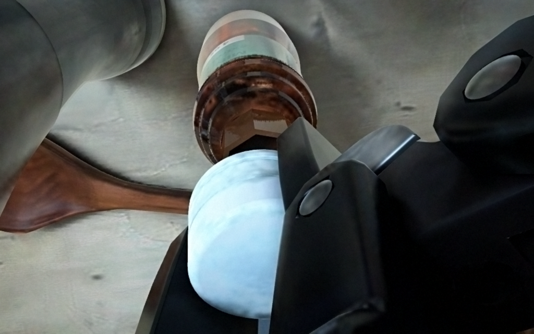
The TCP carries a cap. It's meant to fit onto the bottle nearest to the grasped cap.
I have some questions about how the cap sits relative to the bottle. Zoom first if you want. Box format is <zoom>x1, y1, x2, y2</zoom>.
<zoom>100, 30, 400, 330</zoom>
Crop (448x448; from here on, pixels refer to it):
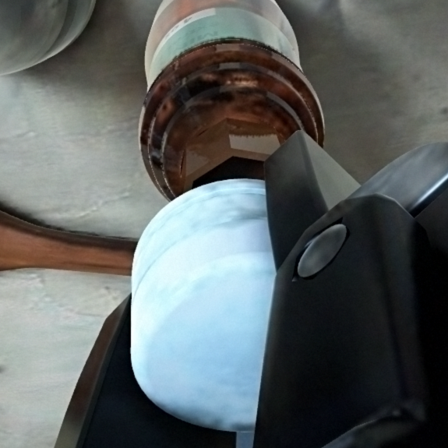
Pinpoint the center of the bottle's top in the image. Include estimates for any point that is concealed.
(244, 210)
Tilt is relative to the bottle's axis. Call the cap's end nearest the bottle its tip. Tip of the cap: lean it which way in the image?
Right
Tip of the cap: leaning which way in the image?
Left
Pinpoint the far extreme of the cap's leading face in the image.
(249, 347)
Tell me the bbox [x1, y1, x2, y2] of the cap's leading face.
[132, 175, 337, 349]
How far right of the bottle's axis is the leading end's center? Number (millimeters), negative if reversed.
-2
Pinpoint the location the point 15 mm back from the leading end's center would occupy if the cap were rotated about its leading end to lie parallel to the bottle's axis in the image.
(245, 334)
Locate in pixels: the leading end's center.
(237, 268)
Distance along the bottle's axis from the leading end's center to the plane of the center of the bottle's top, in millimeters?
24 mm
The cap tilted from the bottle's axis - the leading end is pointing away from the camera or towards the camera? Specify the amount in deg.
1 degree towards
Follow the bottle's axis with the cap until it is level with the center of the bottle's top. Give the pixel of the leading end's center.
(228, 195)
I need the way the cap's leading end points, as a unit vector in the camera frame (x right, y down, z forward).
[-0.12, -0.46, 0.88]
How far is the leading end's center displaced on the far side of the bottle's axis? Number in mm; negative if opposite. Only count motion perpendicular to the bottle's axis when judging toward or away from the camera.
-3
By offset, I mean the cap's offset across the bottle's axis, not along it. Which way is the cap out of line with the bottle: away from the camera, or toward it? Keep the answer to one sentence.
It is out of line toward the camera.
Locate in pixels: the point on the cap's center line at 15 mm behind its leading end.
(250, 335)
